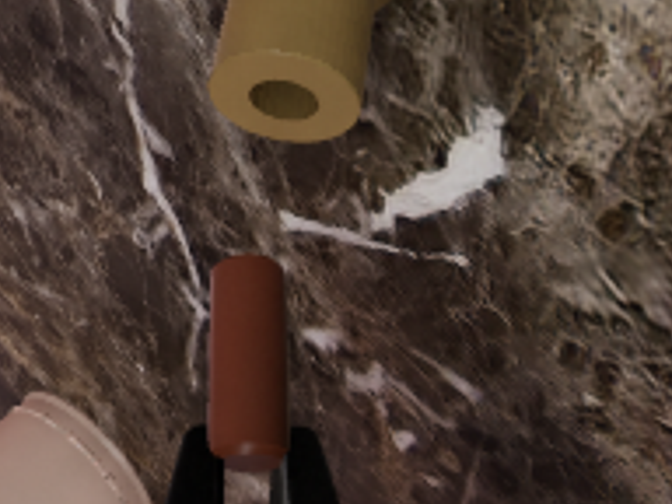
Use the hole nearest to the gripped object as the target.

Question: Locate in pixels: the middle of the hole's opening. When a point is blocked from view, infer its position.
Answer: (283, 101)
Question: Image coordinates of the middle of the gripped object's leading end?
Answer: (247, 268)
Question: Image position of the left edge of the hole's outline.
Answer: (248, 94)
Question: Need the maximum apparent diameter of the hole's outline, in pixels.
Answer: 70 px
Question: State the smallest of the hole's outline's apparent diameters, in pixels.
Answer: 39 px
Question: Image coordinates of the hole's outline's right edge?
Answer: (318, 108)
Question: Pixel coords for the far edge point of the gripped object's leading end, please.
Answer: (245, 286)
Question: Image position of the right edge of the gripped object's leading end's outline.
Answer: (285, 269)
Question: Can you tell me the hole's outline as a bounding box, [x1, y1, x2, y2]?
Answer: [249, 79, 318, 120]
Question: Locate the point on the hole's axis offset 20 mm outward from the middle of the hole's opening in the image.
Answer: (265, 196)
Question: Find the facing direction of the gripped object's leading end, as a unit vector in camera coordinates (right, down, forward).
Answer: [0.02, -0.88, 0.47]
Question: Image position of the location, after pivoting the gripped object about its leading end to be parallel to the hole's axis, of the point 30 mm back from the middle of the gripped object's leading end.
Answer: (210, 452)
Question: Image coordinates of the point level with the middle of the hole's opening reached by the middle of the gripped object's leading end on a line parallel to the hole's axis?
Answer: (283, 88)
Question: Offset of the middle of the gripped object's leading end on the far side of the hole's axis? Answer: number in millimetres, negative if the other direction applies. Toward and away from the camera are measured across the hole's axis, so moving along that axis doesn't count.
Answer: -4.1
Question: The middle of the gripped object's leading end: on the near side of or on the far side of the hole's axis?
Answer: Near side
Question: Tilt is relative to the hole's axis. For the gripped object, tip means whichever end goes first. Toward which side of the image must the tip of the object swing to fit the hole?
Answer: Right
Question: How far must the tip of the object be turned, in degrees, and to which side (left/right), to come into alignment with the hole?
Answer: 11 degrees, right
